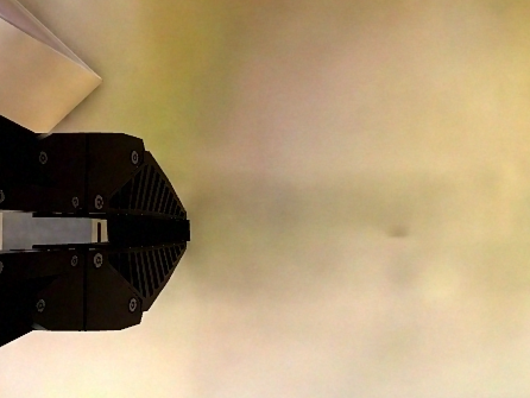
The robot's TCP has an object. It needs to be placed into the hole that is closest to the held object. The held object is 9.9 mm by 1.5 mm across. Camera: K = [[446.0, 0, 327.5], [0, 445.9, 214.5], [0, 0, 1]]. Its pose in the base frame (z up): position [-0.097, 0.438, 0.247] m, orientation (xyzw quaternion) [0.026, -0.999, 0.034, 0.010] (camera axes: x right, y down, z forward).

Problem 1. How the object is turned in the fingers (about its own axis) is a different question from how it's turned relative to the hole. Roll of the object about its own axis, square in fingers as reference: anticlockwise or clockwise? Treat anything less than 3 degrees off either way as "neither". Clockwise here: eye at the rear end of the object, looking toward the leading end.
anticlockwise
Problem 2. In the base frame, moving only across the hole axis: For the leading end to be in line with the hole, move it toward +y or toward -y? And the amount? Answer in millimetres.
2 mm +y
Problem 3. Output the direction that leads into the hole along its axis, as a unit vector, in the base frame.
[1.00, 0.07, 0.00]
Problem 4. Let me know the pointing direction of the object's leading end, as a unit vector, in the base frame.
[1.00, 0.05, -0.01]
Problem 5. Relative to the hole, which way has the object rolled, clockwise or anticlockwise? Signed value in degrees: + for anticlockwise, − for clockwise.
11
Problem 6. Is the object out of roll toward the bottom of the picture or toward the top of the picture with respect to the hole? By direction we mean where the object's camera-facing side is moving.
down
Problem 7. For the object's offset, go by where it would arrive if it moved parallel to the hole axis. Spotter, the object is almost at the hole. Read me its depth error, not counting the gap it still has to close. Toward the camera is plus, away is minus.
+2 mm
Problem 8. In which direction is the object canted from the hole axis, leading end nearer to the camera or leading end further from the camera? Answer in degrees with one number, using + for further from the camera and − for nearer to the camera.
1
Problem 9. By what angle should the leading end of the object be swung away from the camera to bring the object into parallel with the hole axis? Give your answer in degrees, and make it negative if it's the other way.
-1
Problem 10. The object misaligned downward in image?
No
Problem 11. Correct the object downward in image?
Yes
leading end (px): (107, 230)
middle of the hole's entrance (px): (99, 236)
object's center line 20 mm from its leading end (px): (150, 230)
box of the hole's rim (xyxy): [97, 224, 100, 247]
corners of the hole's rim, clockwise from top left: (97, 224), (100, 224), (100, 247), (97, 247)
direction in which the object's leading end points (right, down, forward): [-1.00, 0.00, -0.01]
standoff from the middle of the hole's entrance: 5 mm
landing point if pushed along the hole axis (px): (96, 230)
